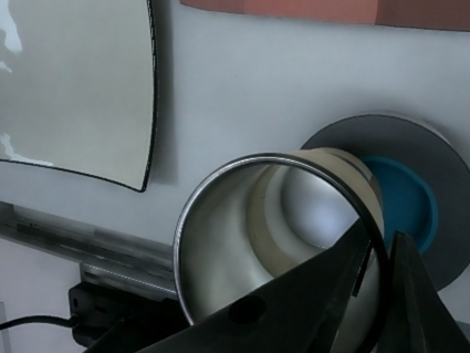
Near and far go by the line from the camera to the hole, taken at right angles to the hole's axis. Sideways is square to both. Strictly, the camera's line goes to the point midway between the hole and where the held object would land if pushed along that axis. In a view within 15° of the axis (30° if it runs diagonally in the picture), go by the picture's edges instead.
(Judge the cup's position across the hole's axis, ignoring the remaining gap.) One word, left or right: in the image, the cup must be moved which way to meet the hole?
right
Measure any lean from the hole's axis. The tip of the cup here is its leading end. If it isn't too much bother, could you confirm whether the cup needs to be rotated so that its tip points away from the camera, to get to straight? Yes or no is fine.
No
